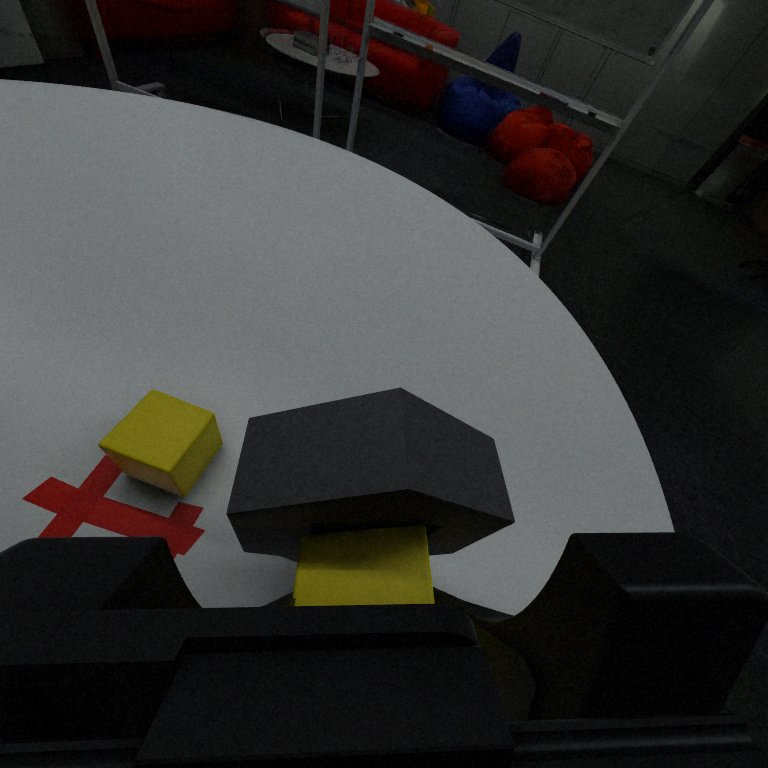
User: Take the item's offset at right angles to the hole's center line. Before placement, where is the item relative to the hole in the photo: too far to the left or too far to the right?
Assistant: It's too far to the right.

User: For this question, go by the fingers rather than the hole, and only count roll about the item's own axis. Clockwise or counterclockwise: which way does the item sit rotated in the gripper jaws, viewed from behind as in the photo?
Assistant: Counterclockwise

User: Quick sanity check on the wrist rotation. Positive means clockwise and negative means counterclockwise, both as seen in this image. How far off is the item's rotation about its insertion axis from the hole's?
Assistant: -18°

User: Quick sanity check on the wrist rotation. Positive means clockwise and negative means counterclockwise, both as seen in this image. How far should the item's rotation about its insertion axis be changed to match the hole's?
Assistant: 18°

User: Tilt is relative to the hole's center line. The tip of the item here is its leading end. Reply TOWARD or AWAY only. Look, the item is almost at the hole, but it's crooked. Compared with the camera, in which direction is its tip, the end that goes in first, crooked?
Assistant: AWAY
